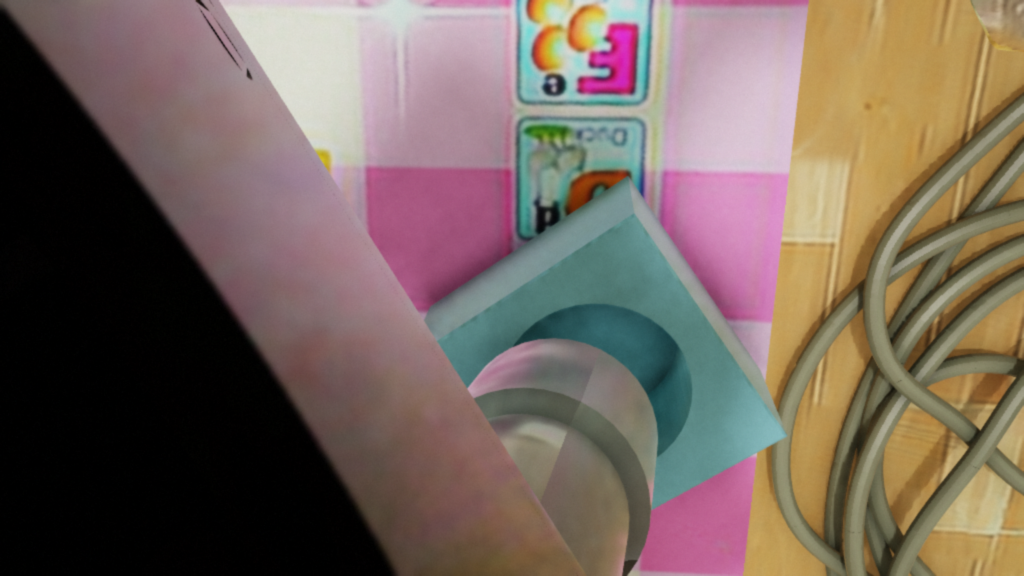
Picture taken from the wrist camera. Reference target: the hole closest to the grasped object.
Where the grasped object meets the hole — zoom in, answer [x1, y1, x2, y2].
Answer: [340, 100, 810, 570]
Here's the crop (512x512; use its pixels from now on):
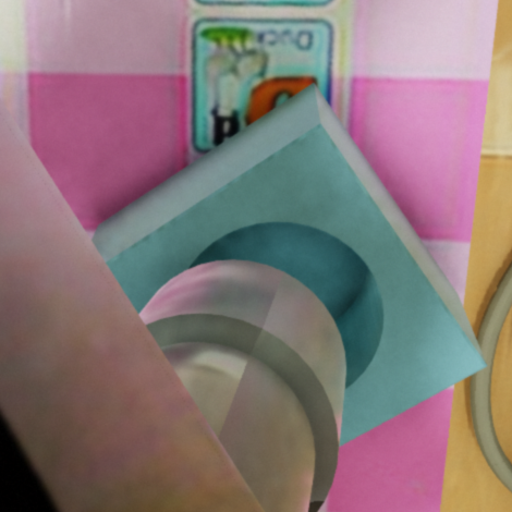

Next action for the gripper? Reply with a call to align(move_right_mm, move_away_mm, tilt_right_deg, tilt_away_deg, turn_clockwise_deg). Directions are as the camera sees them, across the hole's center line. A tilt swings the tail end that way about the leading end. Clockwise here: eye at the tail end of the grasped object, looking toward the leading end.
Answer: align(8.5, 1.5, 6, 8, 0)
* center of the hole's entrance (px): (278, 319)
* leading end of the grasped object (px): (236, 364)
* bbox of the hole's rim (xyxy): [175, 222, 383, 409]
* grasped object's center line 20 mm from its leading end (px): (221, 402)
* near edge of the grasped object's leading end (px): (241, 259)
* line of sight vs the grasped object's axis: 22°
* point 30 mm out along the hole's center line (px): (278, 386)
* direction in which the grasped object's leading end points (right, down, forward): [0.19, -0.19, 0.96]
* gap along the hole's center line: 24.7 mm
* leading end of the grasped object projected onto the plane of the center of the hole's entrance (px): (240, 311)
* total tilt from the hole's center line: 11°
